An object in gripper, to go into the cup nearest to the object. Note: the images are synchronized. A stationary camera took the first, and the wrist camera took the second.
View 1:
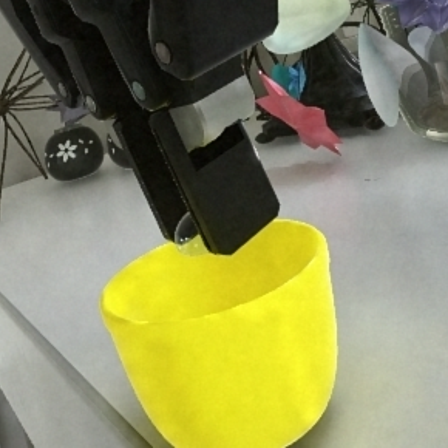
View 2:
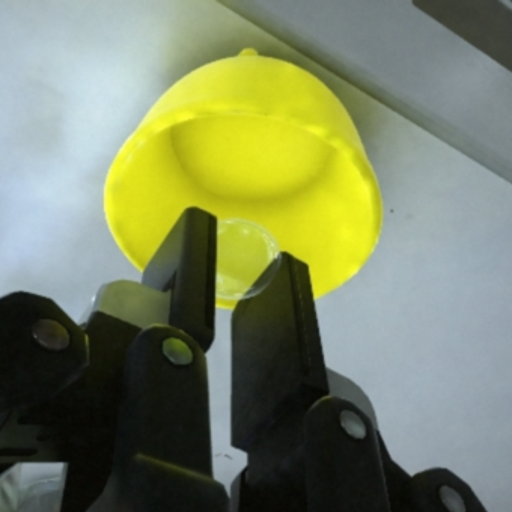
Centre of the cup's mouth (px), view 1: [211, 262]
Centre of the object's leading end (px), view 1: [213, 237]
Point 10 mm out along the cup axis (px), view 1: [200, 223]
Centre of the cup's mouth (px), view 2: [238, 224]
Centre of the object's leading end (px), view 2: [233, 252]
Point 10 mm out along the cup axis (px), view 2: [233, 258]
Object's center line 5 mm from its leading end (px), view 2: [233, 266]
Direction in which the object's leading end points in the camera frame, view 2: [0.04, -0.62, 0.79]
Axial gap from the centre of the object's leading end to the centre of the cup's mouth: 5 mm
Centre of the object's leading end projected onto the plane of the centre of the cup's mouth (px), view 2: [235, 236]
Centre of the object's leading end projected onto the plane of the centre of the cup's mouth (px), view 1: [218, 256]
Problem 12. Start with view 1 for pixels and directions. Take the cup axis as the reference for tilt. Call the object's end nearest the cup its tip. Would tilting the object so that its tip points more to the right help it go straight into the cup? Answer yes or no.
no
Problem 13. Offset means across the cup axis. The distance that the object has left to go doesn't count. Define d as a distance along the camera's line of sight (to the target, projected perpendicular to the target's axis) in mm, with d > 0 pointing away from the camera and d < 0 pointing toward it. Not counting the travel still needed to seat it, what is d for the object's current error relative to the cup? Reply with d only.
3
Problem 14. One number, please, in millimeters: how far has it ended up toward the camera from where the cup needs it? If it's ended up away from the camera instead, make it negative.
-3 mm
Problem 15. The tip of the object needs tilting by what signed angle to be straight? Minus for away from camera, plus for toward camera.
+5°
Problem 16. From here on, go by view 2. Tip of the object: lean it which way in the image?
Right
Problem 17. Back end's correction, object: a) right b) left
b
